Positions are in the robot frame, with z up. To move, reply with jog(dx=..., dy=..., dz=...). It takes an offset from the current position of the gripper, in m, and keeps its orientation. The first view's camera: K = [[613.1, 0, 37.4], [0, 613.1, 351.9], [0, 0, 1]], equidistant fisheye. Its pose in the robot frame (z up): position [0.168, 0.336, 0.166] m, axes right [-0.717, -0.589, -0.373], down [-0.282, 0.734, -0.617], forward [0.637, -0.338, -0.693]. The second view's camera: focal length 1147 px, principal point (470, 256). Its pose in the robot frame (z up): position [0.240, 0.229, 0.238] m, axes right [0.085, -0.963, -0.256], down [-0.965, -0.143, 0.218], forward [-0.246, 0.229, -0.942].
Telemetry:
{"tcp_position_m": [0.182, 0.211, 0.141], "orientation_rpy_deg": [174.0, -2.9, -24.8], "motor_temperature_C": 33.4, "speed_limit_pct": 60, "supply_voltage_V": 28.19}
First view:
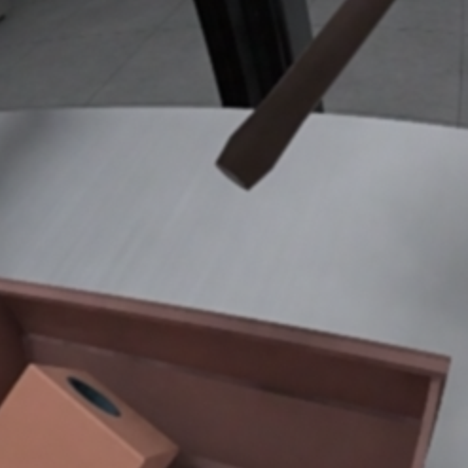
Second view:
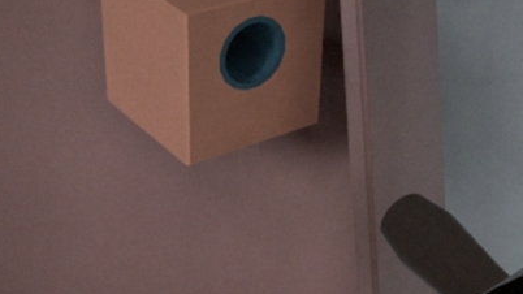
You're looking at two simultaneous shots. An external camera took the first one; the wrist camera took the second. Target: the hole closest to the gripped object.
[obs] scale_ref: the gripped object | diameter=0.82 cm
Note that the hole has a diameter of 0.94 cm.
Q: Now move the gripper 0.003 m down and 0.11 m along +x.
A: jog(dx=0.110, dy=0.000, dz=-0.003)
